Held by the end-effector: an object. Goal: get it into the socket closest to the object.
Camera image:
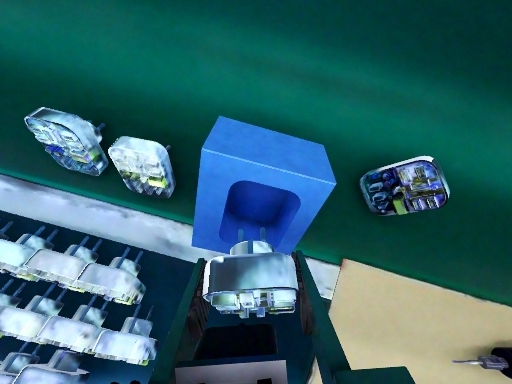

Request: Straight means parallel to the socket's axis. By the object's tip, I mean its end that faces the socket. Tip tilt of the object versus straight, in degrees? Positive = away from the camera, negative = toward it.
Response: -12.1°
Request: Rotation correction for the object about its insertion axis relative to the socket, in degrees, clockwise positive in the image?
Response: +18.9
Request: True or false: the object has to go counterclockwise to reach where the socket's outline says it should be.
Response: False.
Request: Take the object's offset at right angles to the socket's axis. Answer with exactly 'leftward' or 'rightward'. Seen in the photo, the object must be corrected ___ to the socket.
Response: rightward
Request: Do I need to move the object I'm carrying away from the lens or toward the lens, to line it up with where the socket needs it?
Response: I need to move it toward the lens.
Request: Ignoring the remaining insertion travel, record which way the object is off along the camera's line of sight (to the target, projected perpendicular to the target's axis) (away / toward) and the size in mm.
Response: Away, 5.4 mm
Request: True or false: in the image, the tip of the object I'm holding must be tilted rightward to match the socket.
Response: True
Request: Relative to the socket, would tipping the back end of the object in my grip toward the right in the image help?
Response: No
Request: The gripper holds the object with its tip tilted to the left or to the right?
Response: The tip is tilted to the left.
